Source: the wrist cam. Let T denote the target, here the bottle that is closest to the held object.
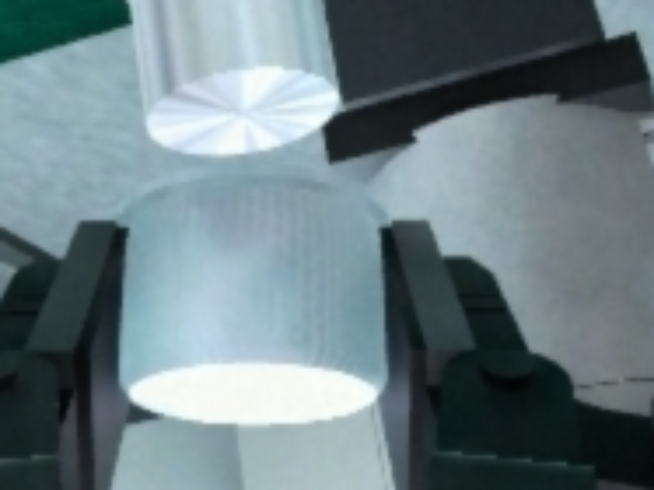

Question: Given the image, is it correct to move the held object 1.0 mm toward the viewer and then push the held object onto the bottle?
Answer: No. That move goes the wrong way. Tilt the held object's tail end 8.5° to the right and 2.3° away from the viewer, pivoting on its leading end. Move the held object 1.0 mm away from the viewer. Then push it straight on.
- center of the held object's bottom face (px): (254,218)
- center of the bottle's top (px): (243,115)
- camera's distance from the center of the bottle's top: 15.9 cm
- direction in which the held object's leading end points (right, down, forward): [0.00, -0.85, 0.53]
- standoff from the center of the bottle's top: 14.9 mm
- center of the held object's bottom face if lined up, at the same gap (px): (259,220)
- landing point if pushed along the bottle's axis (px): (238,113)
